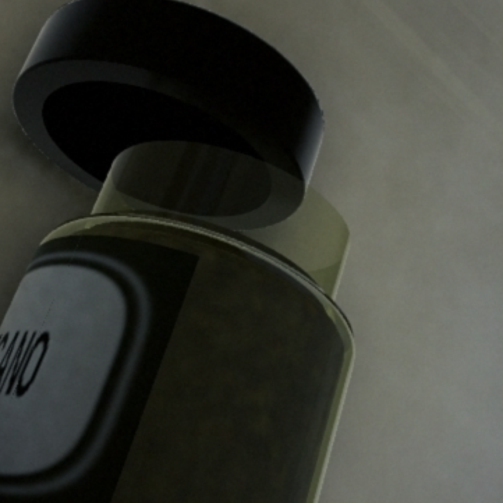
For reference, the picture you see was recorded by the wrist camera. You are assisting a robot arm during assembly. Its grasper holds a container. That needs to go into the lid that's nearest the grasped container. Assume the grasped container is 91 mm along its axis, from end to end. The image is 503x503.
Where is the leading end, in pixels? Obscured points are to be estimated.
[228, 212]
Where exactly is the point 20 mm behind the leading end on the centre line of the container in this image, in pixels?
[181, 344]
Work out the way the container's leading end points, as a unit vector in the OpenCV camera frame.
[0.31, -0.83, 0.46]
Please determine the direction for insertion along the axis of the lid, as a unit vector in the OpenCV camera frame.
[0.30, -0.84, 0.45]
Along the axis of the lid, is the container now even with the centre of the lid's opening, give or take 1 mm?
no
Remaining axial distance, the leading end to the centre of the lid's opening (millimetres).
6.1 mm
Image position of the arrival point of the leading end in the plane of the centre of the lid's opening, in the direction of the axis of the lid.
[241, 174]
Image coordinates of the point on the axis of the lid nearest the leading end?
[141, 190]
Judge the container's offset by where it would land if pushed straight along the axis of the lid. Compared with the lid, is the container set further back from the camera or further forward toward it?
Further forward
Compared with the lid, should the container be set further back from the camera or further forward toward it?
Further back
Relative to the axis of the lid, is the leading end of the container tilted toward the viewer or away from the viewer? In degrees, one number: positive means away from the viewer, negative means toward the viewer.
+0.5
